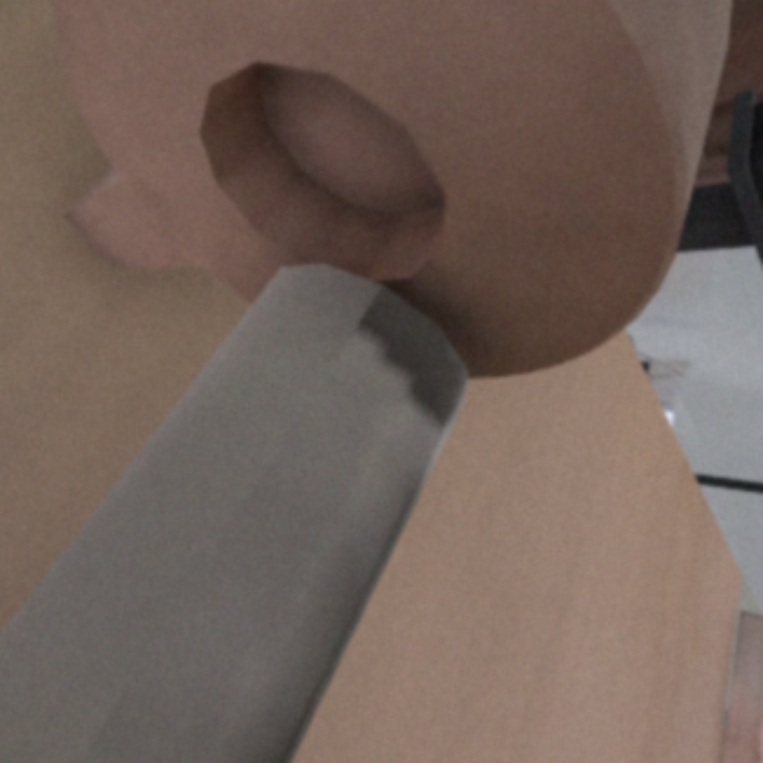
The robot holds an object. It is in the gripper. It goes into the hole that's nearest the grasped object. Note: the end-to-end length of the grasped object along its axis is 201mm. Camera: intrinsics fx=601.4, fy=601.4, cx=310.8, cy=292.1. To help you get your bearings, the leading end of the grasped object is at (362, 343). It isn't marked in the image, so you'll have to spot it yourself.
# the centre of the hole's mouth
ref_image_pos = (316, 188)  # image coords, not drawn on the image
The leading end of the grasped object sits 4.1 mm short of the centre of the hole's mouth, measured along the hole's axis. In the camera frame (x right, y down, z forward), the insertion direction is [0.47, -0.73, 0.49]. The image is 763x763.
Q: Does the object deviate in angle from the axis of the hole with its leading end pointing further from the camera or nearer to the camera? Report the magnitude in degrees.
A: 0.3° further
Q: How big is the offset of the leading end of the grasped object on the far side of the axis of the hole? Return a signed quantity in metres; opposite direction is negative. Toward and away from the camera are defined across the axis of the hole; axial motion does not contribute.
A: 0.0154
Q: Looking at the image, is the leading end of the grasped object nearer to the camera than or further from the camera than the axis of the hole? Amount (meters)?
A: 0.0154 m further
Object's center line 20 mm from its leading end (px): (270, 487)
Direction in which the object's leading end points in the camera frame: [0.51, -0.70, 0.49]
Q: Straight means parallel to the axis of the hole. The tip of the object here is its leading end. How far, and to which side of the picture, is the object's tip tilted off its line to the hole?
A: 3.1° to the right
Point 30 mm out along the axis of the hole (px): (132, 443)
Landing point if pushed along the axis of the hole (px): (376, 317)
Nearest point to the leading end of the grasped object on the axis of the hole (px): (296, 215)
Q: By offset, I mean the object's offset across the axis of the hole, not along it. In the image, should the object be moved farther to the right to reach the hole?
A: No
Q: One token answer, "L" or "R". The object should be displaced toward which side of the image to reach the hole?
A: L
